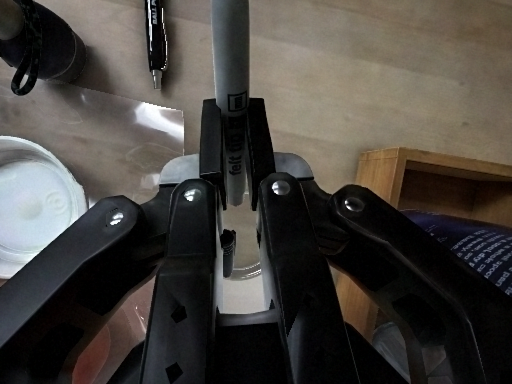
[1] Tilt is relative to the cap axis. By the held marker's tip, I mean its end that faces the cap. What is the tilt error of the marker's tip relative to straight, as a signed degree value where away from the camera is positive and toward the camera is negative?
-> +6.6°
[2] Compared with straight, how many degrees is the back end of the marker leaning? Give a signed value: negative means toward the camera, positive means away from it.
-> -6.6°
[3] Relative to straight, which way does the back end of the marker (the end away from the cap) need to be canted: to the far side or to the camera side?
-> Far side
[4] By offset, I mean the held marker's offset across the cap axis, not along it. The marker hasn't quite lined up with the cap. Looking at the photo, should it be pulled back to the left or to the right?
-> It should be pulled back to the left.
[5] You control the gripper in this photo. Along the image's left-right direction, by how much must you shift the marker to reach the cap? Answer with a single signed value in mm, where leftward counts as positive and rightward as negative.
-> +7.6 mm
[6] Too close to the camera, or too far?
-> Too far.
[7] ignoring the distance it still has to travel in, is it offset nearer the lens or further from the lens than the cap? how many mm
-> further from the lens, 1.4 mm
